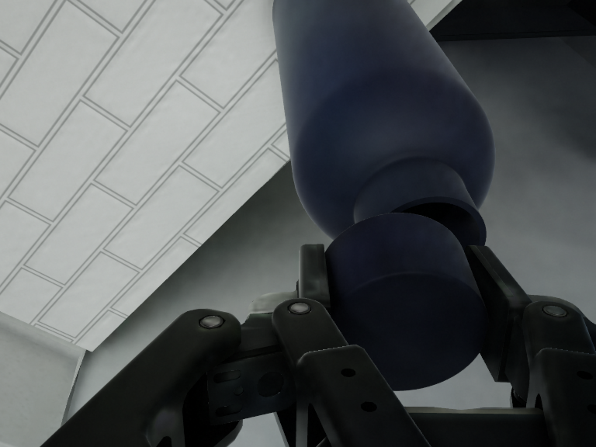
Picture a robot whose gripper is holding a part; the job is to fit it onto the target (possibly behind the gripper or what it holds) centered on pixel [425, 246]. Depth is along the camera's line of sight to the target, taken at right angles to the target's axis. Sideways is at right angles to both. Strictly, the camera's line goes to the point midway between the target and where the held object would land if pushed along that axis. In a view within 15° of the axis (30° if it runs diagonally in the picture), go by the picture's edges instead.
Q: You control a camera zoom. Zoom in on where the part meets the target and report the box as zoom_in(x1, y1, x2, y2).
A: zoom_in(190, 50, 520, 380)
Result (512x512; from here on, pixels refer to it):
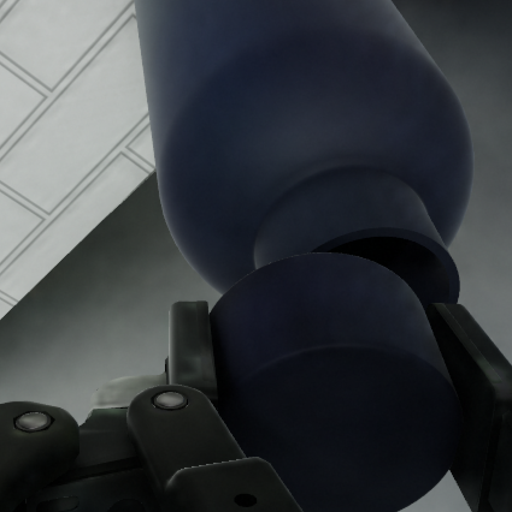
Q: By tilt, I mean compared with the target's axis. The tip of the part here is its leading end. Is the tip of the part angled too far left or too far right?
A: Too far right
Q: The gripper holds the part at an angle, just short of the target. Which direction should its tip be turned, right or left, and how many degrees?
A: Left, 2.9 degrees
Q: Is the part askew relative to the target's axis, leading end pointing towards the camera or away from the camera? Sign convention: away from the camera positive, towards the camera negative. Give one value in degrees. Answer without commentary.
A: 5.4
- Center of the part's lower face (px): (312, 344)
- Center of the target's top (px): (365, 305)
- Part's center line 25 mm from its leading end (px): (332, 440)
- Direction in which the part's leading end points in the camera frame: [0.00, -0.56, 0.83]
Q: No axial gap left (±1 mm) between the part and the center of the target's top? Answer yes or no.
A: No
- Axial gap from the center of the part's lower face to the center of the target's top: 7.0 mm
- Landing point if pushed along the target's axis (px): (304, 320)
